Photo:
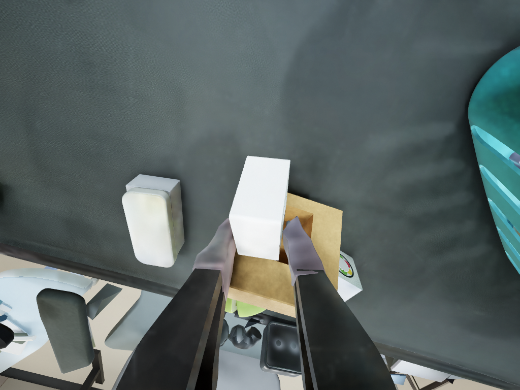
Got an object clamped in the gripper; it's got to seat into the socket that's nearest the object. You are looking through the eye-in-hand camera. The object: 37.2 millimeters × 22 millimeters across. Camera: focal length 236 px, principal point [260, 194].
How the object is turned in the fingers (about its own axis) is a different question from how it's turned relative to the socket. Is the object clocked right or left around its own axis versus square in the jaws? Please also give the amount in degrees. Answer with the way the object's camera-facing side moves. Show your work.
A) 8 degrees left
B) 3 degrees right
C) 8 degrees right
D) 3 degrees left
Across its leading end, its midline runs from [245, 225] to [282, 230]
Square in the fingers, that would run from [245, 227] to [282, 227]
So it's rolled about 8° left
Answer: A
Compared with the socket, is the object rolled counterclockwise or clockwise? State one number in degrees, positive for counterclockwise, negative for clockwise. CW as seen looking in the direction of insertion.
3
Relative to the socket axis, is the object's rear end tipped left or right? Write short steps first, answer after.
Leading end at [264, 227]
30 mm back along its center line: [262, 195]
If it were straight, that would be at [279, 204]
The difference has a component of 15.5 px left
At about 2.1 px/mm, that's 15.5 / 2.1 = 7.4 mm
Its rear end leans asin(7.4 / 30) = 14° that way, so its leading end points right
Answer: left
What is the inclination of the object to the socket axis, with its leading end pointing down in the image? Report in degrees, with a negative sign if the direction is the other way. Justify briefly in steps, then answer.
Leading end at [264, 227]
30 mm back along its center line: [262, 195]
If it were straight, that would be at [279, 204]
The difference has a component of 9.0 px up in the image
At about 1.91 px/mm, that's 9.0 / 1.91 = 4.7 mm
Its rear end leans asin(4.7 / 30) = 9° that way, so its leading end points down in the image
Answer: 9
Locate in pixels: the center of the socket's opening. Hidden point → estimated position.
[293, 234]
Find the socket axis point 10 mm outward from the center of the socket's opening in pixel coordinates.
[299, 229]
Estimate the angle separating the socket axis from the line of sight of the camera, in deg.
28
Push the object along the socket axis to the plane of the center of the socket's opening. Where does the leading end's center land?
[260, 233]
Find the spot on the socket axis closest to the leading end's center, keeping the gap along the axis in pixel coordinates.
[298, 229]
